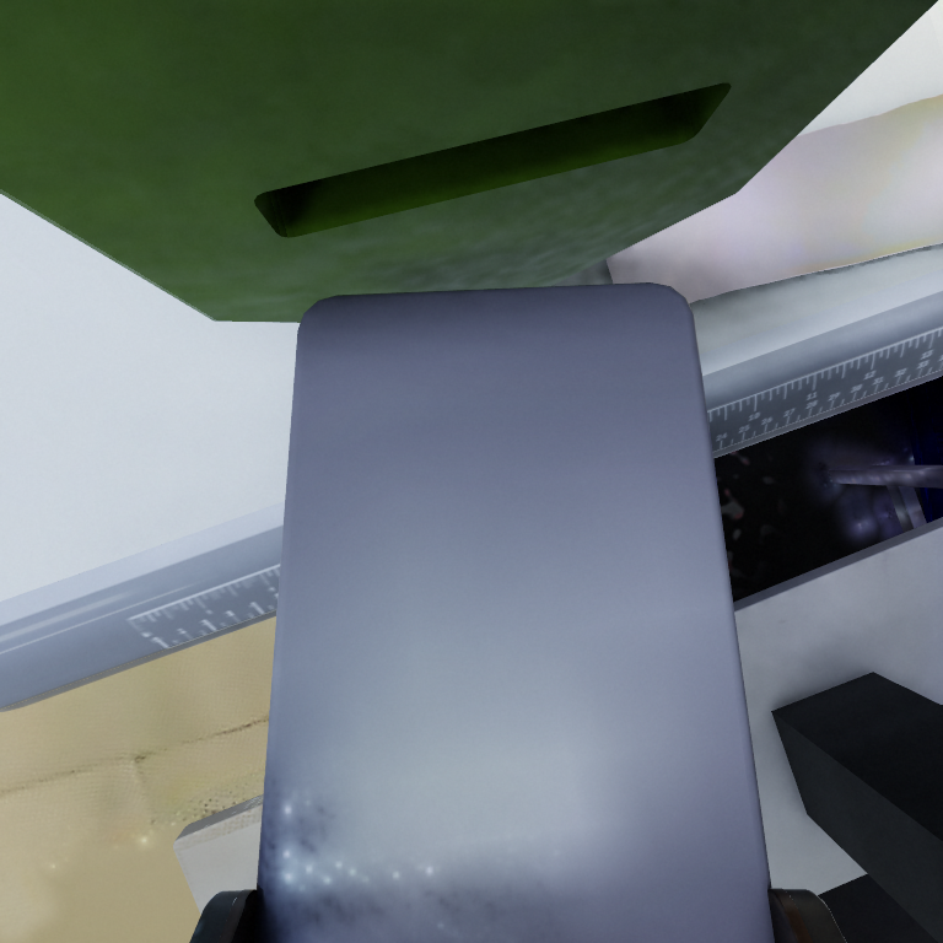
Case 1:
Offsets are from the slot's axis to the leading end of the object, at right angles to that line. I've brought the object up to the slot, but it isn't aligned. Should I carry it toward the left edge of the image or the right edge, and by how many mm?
The right edge, 6.7 mm

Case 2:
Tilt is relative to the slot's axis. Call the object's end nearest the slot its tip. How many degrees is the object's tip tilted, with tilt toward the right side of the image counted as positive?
11°

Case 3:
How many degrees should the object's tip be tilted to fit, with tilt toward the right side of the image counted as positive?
-11°

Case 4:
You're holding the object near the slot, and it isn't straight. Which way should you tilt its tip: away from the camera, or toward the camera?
toward

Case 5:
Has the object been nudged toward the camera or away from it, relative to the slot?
Away from it

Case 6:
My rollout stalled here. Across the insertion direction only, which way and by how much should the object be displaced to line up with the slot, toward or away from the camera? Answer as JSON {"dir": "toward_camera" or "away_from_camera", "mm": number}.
{"dir": "toward_camera", "mm": 16.7}

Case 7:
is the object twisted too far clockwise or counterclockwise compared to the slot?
counterclockwise

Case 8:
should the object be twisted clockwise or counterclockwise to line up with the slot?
clockwise
